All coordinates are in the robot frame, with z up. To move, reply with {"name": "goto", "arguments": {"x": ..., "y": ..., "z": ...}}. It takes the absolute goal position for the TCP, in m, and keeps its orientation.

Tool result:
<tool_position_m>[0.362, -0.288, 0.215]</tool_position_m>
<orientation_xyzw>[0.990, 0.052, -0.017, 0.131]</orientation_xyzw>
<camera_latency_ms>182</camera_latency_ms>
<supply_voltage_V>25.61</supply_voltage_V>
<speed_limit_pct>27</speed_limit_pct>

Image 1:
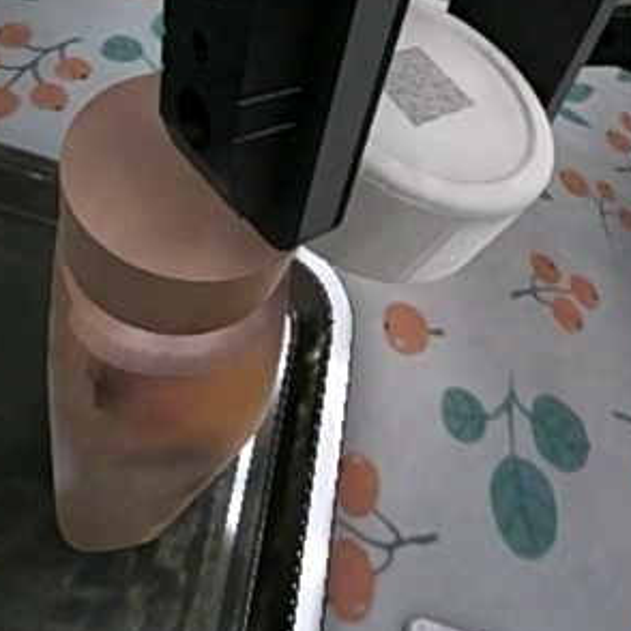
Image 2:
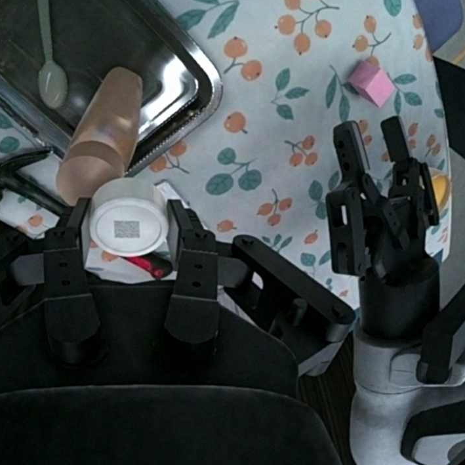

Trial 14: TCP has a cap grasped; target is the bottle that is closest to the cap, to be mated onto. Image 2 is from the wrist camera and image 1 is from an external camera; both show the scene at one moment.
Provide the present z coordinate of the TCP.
0.215 m

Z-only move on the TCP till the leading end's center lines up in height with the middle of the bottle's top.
{"name": "goto", "arguments": {"x": 0.362, "y": -0.288, "z": 0.211}}
